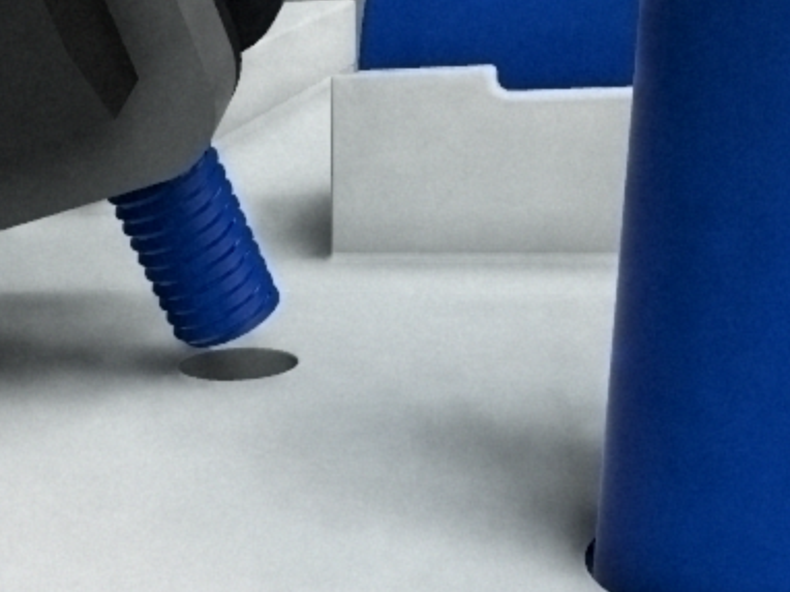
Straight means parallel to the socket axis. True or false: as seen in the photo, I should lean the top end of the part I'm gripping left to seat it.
False
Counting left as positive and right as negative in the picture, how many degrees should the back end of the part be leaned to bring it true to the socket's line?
-21°
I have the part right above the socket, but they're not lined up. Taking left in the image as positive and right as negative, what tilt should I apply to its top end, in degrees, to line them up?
-21°
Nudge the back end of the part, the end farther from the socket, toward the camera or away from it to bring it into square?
Away from it
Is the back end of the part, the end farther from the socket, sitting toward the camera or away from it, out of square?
Toward the camera
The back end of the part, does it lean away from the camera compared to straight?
No
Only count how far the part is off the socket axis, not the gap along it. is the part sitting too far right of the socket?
no
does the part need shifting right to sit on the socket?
yes
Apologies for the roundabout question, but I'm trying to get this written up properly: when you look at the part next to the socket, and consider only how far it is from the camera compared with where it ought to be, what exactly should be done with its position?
Move it farther from the camera
